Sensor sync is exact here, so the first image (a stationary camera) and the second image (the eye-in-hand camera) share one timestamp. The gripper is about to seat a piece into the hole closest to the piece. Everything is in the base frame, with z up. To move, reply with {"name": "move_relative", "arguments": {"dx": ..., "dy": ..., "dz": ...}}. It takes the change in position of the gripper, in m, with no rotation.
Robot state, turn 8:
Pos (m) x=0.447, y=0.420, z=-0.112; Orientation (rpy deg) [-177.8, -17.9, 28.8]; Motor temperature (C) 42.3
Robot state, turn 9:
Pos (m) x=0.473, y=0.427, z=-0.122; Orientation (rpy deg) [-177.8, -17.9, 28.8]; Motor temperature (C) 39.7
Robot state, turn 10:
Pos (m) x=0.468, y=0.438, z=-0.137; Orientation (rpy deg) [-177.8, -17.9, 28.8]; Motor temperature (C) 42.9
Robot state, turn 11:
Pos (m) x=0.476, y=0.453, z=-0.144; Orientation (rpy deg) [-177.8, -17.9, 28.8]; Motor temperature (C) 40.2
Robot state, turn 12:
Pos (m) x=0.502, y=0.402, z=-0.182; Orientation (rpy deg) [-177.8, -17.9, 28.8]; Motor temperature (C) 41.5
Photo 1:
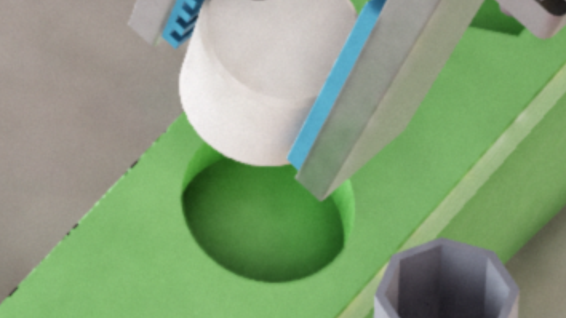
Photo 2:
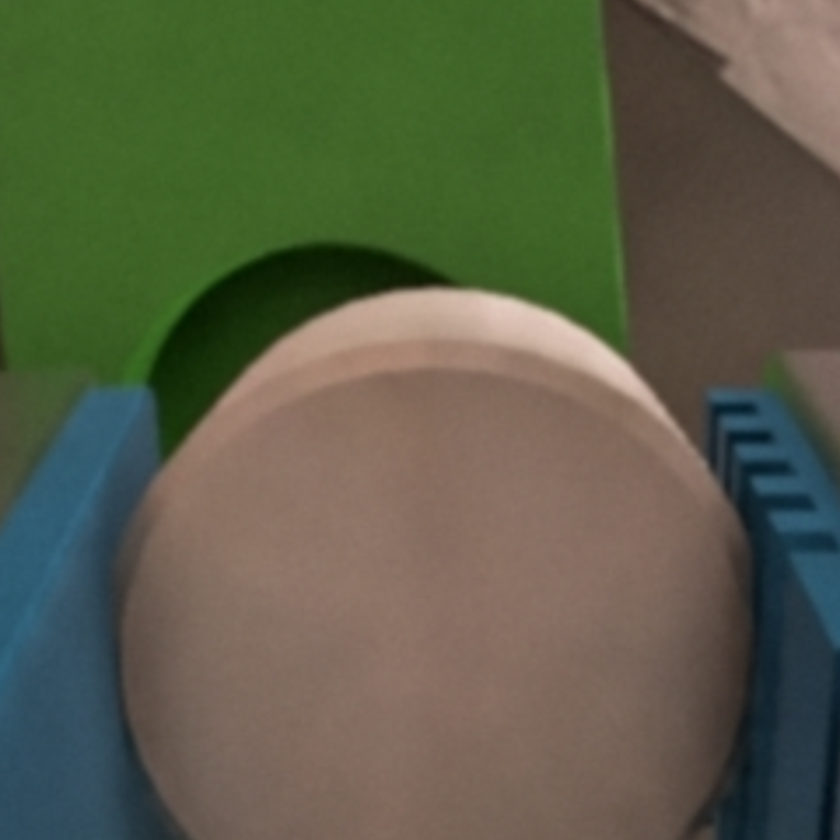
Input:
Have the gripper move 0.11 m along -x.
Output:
{"name": "move_relative", "arguments": {"dx": -0.110, "dy": 0.000, "dz": 0.000}}

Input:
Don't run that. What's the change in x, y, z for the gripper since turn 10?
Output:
x=0.034, y=-0.036, z=-0.045
